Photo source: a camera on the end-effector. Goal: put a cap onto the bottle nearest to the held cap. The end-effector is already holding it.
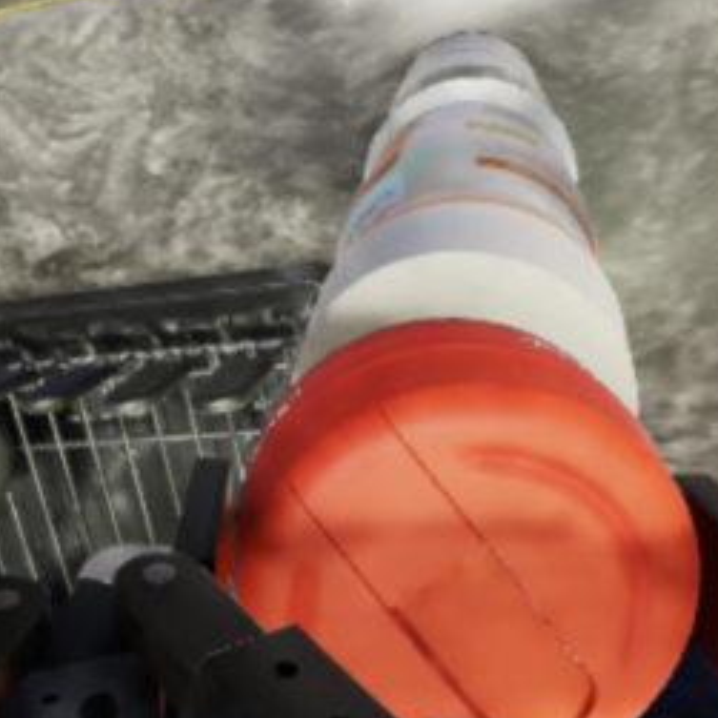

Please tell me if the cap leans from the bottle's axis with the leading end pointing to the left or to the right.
left

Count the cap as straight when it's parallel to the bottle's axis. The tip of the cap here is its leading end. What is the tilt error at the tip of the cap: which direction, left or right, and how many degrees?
Left, 11°

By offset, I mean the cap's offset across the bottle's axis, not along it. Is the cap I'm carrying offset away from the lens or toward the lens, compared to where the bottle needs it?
It's offset away from the lens.

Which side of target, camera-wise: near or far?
Far.

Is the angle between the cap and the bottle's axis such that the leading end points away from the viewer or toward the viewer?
away

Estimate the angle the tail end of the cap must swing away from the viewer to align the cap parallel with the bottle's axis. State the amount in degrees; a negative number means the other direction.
+5

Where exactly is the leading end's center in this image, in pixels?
(437, 508)

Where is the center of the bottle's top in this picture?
(455, 417)

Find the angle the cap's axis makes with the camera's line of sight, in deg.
31

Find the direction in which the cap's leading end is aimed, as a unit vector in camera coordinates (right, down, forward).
[0.03, -0.28, 0.96]

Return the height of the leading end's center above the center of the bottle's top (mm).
12.1

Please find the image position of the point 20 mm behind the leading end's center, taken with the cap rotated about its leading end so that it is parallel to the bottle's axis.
(433, 579)

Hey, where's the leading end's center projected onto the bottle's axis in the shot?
(454, 450)

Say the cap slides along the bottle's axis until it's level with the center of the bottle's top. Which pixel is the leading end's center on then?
(439, 473)
